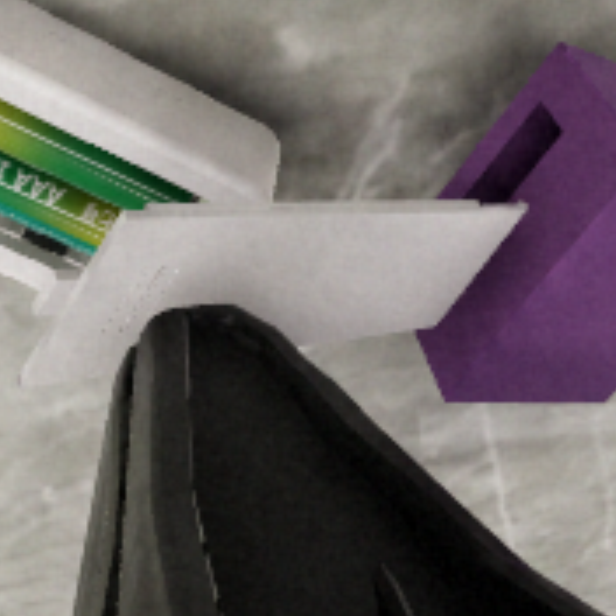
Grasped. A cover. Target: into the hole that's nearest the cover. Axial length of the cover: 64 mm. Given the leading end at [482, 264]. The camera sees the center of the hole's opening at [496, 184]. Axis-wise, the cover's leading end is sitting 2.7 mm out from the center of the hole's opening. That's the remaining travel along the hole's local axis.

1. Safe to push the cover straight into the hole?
No. Tilt the cover's back end 7° up in the image and 5° away from the camera, pivoting on its leading end. Move the cover 11.3 mm up in the image and 2.4 mm away from the camera. Then push it straight in.

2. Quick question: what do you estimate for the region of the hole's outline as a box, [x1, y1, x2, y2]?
[434, 99, 563, 268]

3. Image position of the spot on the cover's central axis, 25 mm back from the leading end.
[351, 275]

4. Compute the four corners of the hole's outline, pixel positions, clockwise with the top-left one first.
[541, 99], [563, 131], [452, 268], [434, 233]

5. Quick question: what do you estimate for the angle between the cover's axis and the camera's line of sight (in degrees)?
41

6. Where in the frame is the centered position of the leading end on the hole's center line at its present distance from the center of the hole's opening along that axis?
[483, 181]

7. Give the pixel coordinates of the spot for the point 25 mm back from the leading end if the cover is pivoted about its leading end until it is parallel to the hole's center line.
[344, 245]

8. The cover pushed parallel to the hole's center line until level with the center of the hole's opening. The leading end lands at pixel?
[495, 266]
